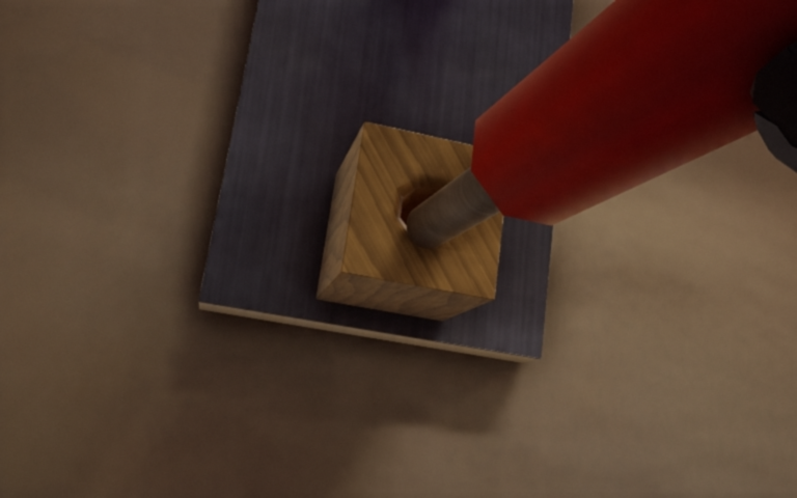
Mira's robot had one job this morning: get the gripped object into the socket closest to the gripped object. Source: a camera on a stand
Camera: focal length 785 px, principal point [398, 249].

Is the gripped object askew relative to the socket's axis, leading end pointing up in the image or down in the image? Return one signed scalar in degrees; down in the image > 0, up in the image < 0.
0
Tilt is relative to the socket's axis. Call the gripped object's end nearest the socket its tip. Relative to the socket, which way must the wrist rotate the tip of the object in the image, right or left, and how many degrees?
Right, 6 degrees
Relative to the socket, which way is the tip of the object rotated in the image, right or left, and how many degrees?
Left, 6 degrees
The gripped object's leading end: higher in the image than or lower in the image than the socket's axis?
Lower
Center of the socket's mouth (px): [429, 210]
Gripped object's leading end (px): [426, 227]
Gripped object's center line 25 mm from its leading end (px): [483, 190]
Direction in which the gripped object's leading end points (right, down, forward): [-0.33, 0.21, 0.92]
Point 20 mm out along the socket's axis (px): [462, 179]
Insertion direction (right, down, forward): [-0.23, 0.21, 0.95]
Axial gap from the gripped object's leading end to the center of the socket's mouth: 0.0010 m
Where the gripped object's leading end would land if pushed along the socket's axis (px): [425, 228]
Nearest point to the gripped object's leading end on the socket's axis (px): [430, 208]
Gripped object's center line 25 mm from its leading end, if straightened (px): [468, 190]
